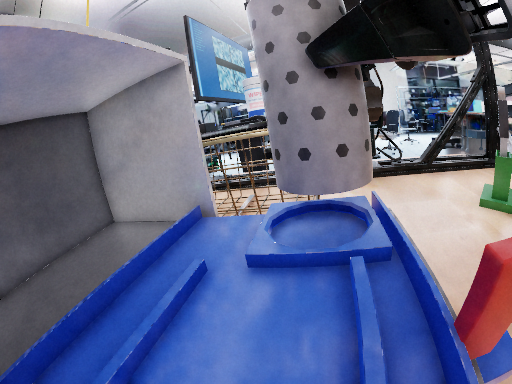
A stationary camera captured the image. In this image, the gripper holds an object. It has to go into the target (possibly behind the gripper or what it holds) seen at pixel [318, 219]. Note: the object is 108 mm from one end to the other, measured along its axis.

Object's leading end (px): (324, 178)
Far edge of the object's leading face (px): (322, 168)
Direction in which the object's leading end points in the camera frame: [0.17, 0.95, 0.28]
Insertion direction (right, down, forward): [0.17, 0.94, 0.28]
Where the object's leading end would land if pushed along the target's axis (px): (327, 216)
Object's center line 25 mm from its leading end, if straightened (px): (320, 137)
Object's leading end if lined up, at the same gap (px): (315, 181)
